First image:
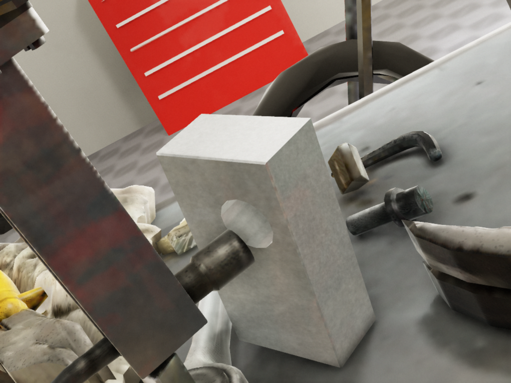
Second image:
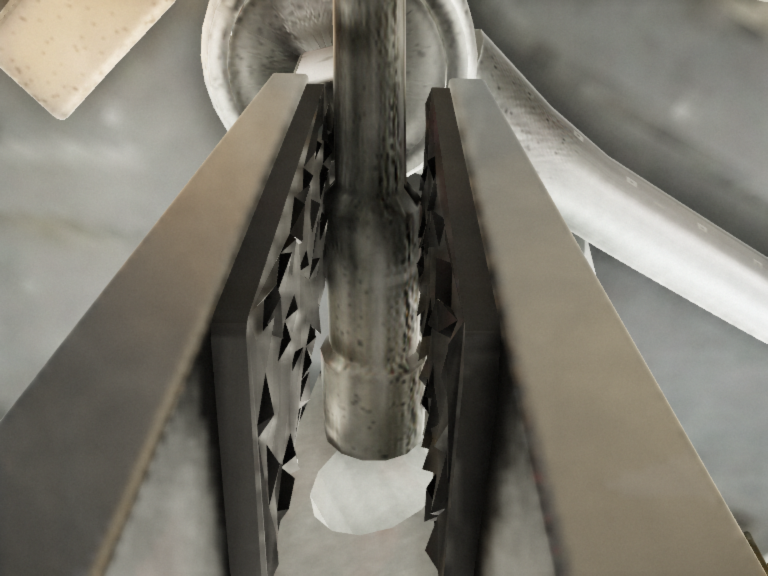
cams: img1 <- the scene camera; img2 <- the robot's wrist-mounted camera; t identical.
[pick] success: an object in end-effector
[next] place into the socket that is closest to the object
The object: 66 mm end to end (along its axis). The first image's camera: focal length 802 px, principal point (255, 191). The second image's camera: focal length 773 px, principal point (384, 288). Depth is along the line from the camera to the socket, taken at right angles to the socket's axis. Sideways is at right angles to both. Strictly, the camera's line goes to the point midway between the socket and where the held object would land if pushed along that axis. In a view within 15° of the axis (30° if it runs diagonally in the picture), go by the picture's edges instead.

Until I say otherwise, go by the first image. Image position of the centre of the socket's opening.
(246, 224)
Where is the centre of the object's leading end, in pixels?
(240, 246)
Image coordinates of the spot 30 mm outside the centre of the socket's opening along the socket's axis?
(184, 289)
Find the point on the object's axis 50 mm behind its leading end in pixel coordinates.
(102, 353)
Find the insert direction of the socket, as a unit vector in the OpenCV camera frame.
[0.56, -0.57, 0.60]
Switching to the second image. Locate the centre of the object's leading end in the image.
(373, 427)
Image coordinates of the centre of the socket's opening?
(376, 478)
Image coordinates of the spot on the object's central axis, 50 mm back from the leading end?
(370, 61)
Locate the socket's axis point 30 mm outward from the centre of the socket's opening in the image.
(289, 305)
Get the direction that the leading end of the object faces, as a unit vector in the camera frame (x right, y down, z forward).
[0.00, 0.84, 0.55]
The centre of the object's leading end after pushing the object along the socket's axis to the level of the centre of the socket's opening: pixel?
(386, 453)
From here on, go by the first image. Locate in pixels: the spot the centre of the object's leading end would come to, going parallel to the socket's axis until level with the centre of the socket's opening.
(250, 235)
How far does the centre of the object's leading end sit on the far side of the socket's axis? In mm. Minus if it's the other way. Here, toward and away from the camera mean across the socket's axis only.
3.2
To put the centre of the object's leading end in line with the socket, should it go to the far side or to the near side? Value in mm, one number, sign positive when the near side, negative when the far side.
3.2
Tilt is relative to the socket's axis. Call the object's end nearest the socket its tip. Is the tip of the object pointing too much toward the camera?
Yes
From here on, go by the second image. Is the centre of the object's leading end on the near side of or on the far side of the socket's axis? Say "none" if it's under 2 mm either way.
far side
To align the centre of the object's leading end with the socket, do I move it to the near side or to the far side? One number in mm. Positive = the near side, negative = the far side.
3.5
